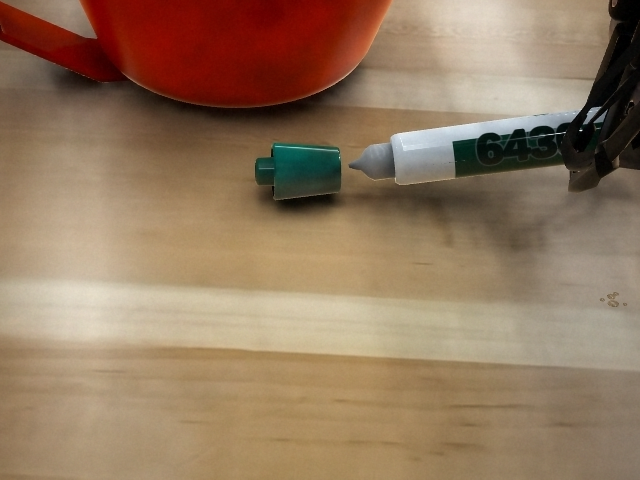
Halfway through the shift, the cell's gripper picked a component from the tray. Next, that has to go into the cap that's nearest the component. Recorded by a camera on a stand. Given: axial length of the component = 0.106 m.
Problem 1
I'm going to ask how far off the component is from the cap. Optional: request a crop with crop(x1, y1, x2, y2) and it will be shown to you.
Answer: crop(300, 80, 480, 260)
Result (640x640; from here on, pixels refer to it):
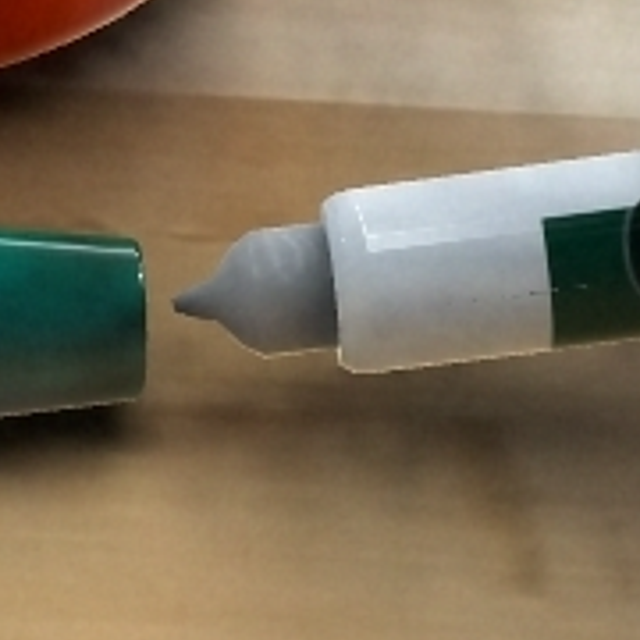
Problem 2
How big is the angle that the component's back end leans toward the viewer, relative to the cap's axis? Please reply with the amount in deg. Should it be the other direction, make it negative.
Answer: 6
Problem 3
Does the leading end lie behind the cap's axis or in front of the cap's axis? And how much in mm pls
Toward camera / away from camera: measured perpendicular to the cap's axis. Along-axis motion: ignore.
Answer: Can't tell exactly from this view: probably between 12.0 mm in front and 1.0 mm behind. I'd look again from closer, or from another side.
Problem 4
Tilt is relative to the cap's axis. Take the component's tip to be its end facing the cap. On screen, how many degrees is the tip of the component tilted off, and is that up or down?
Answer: 6°, down
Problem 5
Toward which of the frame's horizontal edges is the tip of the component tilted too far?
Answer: Toward the bottom edge
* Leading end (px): (173, 305)
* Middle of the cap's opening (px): (138, 318)
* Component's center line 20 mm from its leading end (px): (384, 278)
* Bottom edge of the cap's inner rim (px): (140, 393)
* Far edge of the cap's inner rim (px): (130, 318)
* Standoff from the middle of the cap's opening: 3.2 mm
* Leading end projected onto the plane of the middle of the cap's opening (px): (139, 306)
